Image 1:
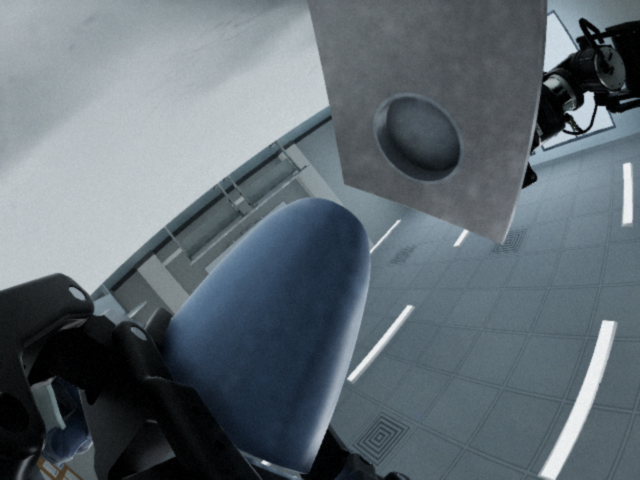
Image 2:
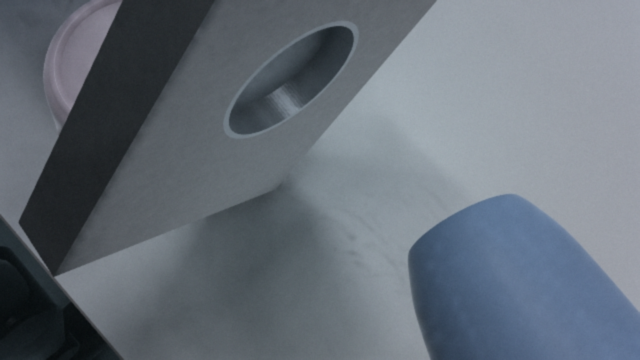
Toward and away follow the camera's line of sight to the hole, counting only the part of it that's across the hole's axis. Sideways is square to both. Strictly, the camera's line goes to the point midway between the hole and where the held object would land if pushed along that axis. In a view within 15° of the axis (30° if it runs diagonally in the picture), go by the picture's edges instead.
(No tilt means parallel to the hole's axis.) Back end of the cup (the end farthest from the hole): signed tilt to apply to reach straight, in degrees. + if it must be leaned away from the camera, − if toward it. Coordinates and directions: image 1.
12°
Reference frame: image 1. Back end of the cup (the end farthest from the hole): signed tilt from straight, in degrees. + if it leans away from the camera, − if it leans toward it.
-12°
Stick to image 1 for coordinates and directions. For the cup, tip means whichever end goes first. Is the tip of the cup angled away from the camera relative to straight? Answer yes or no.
yes
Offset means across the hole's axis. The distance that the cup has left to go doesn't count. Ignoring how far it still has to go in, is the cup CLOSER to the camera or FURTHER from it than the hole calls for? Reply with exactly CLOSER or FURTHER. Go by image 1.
FURTHER
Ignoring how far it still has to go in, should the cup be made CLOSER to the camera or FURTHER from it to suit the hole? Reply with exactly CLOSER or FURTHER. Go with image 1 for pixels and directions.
CLOSER
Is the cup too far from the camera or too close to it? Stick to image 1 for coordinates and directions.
Too far from the camera, by 14.9 mm.
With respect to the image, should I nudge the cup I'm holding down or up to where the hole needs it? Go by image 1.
up
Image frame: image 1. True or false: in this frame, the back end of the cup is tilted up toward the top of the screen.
False
